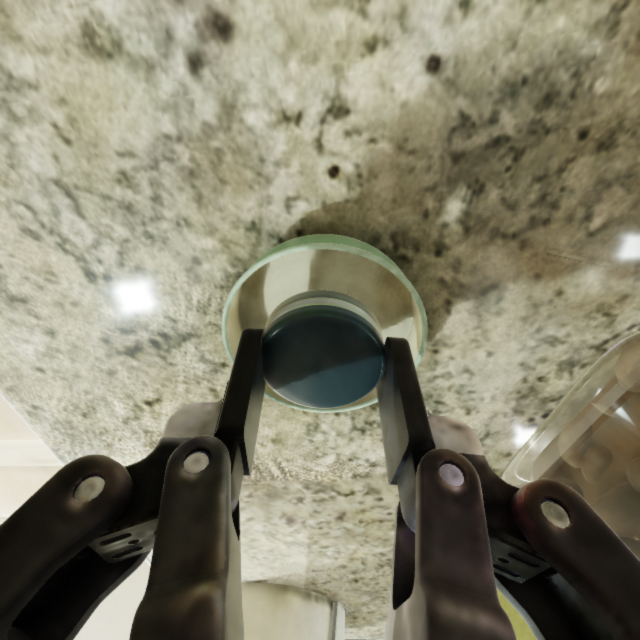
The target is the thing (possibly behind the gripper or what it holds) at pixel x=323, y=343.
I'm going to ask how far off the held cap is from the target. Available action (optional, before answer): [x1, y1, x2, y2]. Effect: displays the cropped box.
[130, 60, 520, 450]
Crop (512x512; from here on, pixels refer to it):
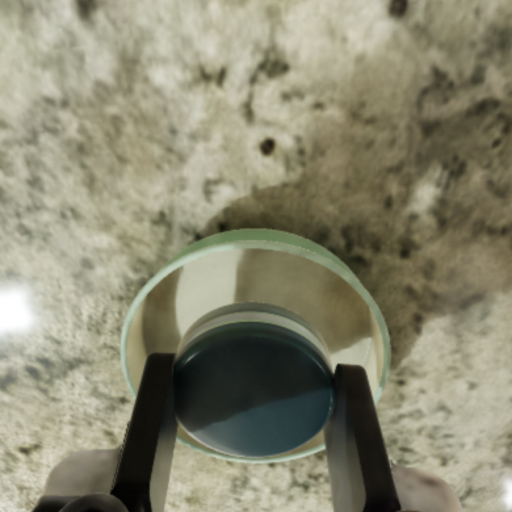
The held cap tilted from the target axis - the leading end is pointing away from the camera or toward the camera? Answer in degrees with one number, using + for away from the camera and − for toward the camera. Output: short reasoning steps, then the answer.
If it were straight, the held cap would be seen about 36° from end-on
It's seen about 38° from end-on
Its tail end leans 38 - 36 = 2° away from the camera, so its leading end points toward the camera
=> -2
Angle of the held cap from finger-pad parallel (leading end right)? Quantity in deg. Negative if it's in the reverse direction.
2
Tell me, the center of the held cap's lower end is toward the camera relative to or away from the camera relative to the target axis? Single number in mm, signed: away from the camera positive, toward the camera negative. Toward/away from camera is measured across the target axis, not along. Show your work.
Leading end at (252, 368), target at (253, 371)
Gap along the axis ≈ 3.2 mm
Pushed straight in, it lands at (253, 361)
Its miss has a component of 10.5 px toward the camera
Scale that way ≈ 2.99 px/mm
Offset = 10.5 / 2.99 = 3.5 mm
=> -3.5
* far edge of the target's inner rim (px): (248, 460)
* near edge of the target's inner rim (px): (261, 248)
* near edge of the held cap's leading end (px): (256, 300)
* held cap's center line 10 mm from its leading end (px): (251, 393)
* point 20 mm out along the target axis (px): (250, 423)
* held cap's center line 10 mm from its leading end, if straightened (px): (251, 392)
